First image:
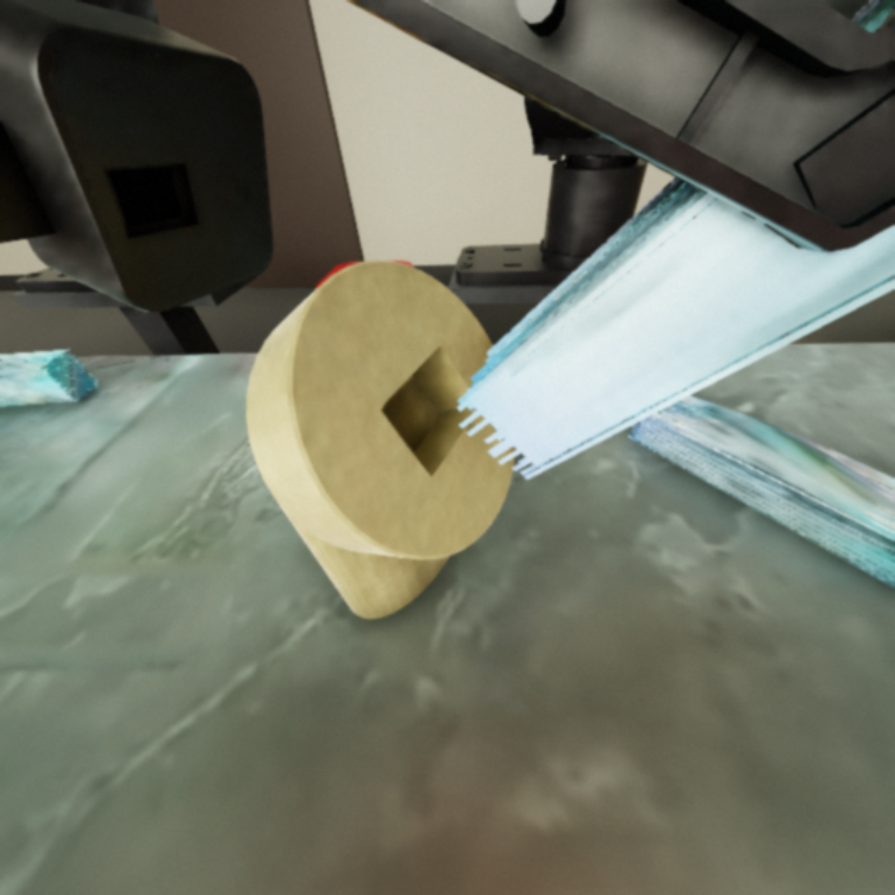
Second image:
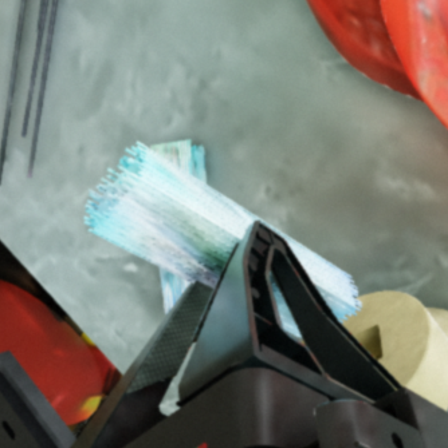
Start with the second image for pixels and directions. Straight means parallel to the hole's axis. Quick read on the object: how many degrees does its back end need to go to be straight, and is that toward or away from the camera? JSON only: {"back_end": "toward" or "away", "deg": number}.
{"back_end": "away", "deg": 12}
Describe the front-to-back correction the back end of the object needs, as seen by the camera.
Leaning away from the camera
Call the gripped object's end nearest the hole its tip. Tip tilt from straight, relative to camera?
12° away from the camera.
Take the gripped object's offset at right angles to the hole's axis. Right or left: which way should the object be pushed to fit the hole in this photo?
It should be pushed to the left.
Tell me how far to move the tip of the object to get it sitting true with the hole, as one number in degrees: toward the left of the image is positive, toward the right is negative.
15°
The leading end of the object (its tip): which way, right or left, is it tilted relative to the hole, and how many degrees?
Right, 15°
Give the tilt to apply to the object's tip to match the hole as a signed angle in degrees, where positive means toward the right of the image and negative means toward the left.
-15°
